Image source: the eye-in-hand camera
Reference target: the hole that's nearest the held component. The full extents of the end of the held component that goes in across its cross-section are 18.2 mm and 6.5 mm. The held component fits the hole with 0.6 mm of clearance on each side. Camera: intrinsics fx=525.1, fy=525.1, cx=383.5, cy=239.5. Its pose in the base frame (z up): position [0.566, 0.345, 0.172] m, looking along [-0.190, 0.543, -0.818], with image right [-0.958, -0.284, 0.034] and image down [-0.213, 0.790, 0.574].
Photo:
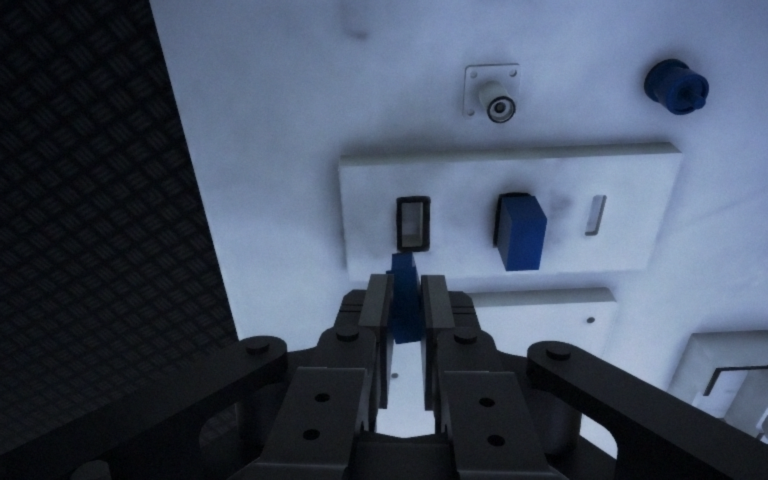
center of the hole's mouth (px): (412, 225)
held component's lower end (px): (407, 274)
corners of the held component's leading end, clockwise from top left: (392, 253), (412, 250), (422, 294), (403, 297)
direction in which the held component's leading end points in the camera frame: [0.04, -0.56, 0.83]
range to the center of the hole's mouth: 18.9 cm
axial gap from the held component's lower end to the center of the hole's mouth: 24.1 mm

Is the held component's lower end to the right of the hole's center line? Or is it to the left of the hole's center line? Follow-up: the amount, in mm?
3.6 mm left

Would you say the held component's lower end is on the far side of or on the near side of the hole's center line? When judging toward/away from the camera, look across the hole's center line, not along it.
far side

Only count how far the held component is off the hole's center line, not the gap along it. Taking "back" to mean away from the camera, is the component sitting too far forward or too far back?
too far back

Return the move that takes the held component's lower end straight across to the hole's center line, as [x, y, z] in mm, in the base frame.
[-2.3, -3.8, 0.0]

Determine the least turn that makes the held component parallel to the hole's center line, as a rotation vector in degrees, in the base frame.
[0, -5, 0]

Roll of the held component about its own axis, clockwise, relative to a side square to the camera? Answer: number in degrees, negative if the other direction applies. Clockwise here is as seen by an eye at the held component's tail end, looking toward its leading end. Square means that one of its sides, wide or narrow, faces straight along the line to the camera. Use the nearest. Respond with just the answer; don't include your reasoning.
-12

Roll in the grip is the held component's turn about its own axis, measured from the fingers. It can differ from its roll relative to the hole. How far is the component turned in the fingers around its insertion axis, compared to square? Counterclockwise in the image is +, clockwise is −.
12°

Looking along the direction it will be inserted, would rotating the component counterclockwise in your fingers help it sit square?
No

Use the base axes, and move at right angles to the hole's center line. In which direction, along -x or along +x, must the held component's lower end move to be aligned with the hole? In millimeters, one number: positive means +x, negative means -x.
-2.3

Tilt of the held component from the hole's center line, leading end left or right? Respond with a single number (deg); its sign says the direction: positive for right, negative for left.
4

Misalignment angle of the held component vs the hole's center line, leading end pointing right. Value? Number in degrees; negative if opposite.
4

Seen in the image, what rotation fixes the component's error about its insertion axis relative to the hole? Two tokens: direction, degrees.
clockwise 11
